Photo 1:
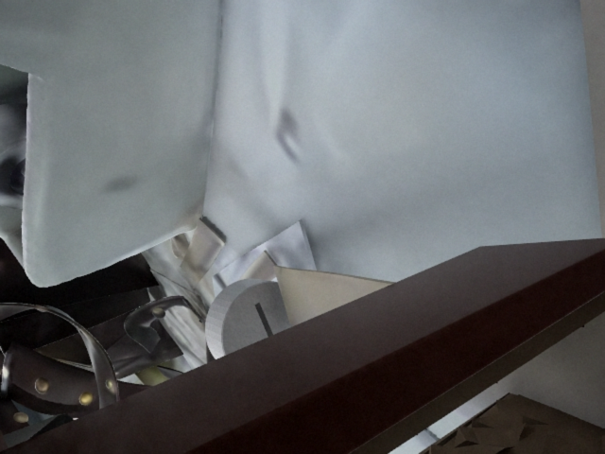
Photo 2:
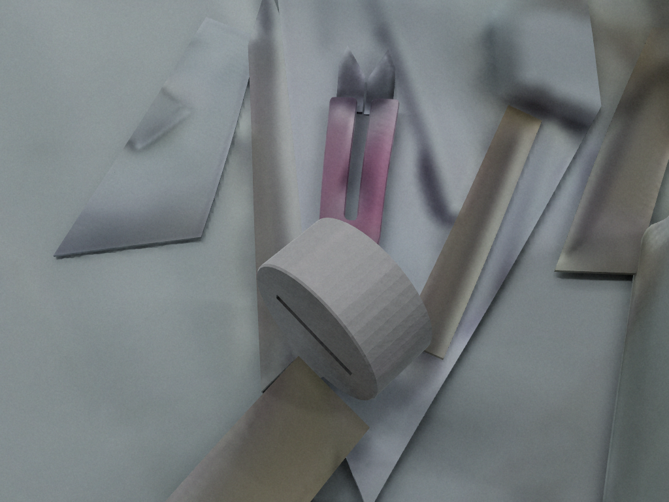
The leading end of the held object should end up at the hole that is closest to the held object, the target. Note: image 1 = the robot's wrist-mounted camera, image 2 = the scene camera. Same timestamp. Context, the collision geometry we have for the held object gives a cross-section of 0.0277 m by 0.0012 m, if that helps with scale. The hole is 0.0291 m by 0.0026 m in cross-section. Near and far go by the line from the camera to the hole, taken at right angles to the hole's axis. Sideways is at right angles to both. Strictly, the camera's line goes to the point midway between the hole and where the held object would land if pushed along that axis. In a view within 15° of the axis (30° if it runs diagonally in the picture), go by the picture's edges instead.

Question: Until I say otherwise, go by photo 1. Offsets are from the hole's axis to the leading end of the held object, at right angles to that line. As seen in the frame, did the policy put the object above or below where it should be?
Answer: Above
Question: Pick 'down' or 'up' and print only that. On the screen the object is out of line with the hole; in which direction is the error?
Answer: up
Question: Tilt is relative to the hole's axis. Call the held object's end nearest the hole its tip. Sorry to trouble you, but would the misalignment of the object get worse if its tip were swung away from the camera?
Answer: Yes
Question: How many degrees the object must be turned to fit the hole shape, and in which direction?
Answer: 8° counterclockwise
